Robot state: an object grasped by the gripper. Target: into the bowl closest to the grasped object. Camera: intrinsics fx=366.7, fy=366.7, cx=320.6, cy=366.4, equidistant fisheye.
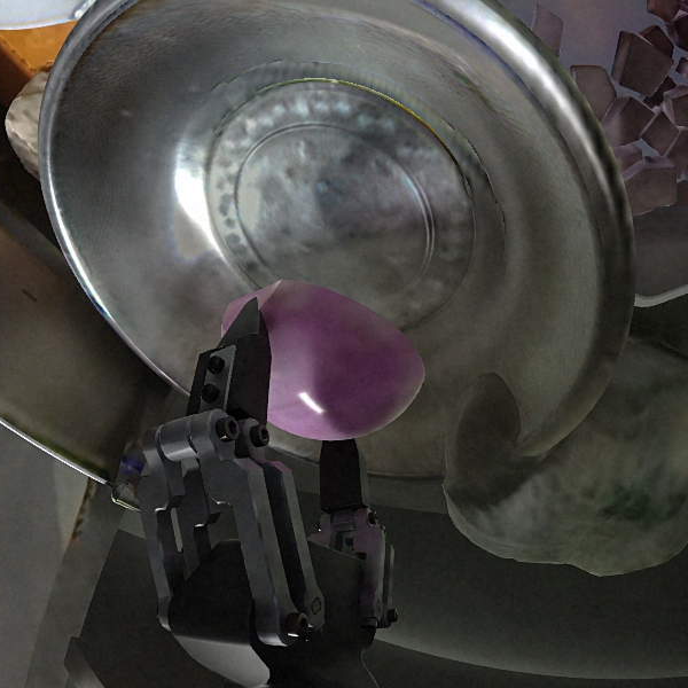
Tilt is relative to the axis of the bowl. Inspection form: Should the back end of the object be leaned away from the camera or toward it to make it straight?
The back end should be leaned 6° toward the camera.
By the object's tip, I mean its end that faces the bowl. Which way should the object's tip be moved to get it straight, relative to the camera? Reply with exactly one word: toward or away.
away
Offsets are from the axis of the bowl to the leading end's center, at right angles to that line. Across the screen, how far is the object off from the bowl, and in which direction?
39.0 mm to the right
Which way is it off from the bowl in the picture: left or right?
Right
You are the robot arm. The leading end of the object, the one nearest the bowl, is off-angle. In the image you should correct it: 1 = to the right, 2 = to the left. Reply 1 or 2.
2
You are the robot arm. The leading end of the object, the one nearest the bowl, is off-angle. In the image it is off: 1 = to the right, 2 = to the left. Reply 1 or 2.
1
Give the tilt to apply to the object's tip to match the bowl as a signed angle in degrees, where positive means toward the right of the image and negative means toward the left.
-6°
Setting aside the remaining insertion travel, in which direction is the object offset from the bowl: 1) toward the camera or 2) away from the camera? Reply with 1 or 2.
1
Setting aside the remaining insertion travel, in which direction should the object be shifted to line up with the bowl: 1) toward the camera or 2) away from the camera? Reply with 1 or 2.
2
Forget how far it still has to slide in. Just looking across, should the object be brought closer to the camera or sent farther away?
farther away
